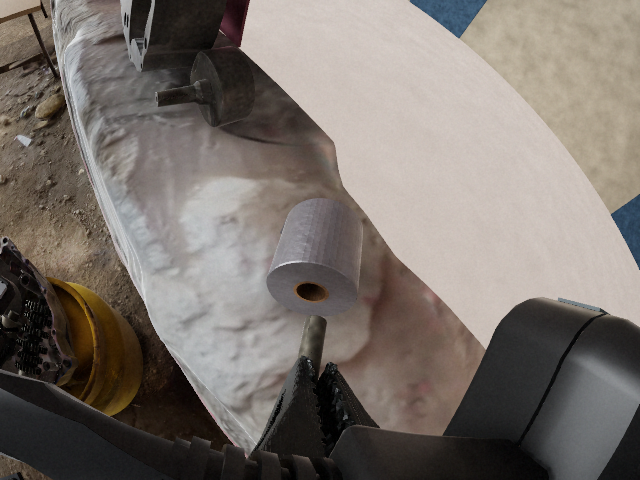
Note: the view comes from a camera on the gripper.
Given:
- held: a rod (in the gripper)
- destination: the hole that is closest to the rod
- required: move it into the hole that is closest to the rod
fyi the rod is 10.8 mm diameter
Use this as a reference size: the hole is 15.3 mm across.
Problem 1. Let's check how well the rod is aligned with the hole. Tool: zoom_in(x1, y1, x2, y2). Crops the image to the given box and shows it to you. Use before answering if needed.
zoom_in(250, 240, 380, 370)
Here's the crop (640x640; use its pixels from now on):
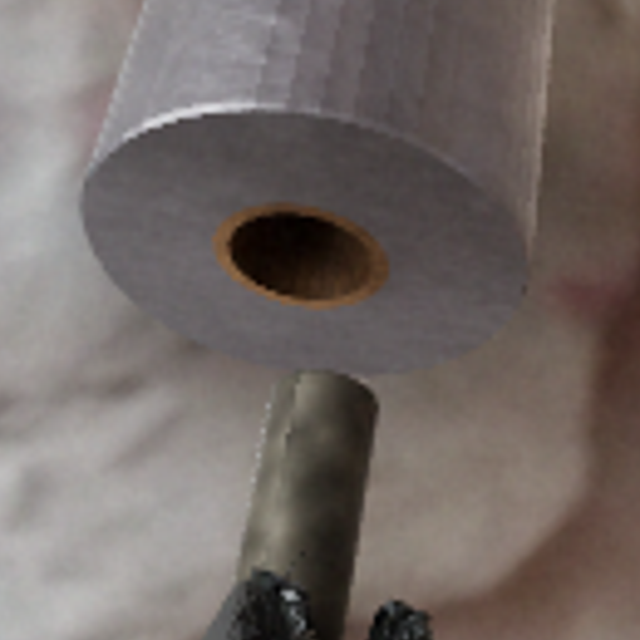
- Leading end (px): (325, 396)
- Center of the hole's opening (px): (300, 258)
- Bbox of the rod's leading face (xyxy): [272, 365, 379, 425]
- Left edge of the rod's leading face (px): (272, 386)
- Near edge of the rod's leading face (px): (332, 367)
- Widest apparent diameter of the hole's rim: 148 px
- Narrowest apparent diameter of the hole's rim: 84 px
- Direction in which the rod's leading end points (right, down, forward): [0.14, -0.68, 0.72]
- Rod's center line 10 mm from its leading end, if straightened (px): (309, 484)
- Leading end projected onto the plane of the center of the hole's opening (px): (347, 279)
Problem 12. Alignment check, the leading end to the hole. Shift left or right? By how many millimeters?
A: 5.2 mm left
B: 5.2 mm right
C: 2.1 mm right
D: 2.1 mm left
A
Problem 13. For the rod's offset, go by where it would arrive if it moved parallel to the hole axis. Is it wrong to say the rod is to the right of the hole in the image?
No
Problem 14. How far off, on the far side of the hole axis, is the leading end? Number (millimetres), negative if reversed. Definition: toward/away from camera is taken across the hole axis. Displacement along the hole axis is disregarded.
+2.2
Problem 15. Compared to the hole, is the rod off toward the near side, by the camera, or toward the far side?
Toward the far side, 2.2 mm.
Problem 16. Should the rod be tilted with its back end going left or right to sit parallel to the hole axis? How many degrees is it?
0.4 degrees left
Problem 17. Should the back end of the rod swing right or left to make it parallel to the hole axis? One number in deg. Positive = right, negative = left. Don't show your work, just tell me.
-0.4
